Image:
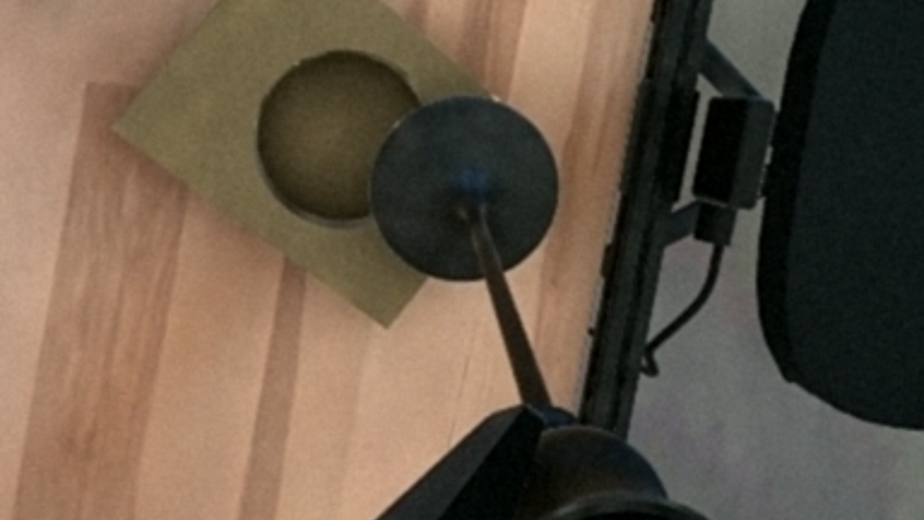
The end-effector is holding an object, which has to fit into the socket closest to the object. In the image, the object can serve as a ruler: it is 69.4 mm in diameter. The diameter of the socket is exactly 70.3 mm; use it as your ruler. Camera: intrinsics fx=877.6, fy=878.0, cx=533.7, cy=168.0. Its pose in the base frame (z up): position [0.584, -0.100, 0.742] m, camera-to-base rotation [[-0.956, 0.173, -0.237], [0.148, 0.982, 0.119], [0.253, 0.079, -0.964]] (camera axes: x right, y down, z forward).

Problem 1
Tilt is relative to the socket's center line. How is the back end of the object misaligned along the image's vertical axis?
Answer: Tilted down

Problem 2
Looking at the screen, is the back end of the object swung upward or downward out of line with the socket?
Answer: downward
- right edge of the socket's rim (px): (437, 139)
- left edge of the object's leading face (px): (369, 189)
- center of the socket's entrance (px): (347, 140)

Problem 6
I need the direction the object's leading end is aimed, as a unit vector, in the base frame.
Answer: [-0.12, -0.10, -0.99]
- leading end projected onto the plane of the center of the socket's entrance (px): (450, 180)
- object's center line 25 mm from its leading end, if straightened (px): (478, 196)
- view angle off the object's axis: 13°

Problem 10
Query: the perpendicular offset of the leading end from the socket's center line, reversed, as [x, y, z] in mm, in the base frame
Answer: [37.4, -22.9, 0.0]
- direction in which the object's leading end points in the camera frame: [-0.15, -0.19, 0.97]

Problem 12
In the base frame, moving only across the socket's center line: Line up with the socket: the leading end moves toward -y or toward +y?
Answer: -y
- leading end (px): (465, 189)

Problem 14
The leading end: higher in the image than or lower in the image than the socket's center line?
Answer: lower

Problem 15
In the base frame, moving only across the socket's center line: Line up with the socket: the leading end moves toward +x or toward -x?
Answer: +x

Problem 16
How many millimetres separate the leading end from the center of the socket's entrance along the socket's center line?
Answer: Hard to tell from nearly end-on: about 25 to 61 mm. A side view would help.
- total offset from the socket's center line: 43.9 mm
